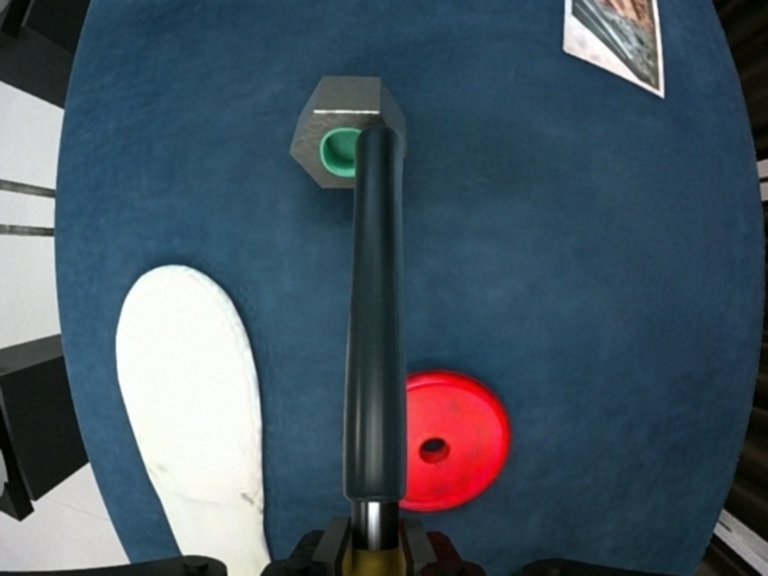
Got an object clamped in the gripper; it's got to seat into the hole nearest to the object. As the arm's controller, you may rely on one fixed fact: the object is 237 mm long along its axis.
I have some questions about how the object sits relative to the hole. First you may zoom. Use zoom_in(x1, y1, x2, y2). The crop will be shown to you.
zoom_in(240, 60, 530, 350)
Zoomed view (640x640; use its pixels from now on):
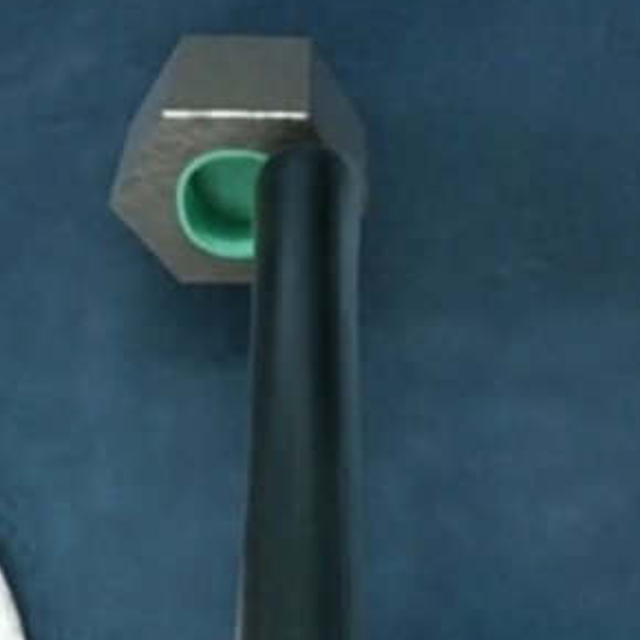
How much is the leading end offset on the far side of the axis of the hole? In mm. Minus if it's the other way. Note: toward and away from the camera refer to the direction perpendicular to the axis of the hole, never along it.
-10
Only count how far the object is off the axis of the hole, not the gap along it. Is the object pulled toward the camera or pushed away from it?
pulled
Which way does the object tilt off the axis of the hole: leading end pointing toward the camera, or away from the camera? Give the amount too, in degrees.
Toward, 2°
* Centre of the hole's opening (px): [237, 206]
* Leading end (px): [306, 185]
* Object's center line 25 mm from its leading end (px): [305, 280]
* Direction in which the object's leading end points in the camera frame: [0.00, -0.89, 0.46]
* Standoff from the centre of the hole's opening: 4 mm
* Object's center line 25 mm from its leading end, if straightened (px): [304, 277]
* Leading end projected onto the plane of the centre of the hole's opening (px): [306, 172]
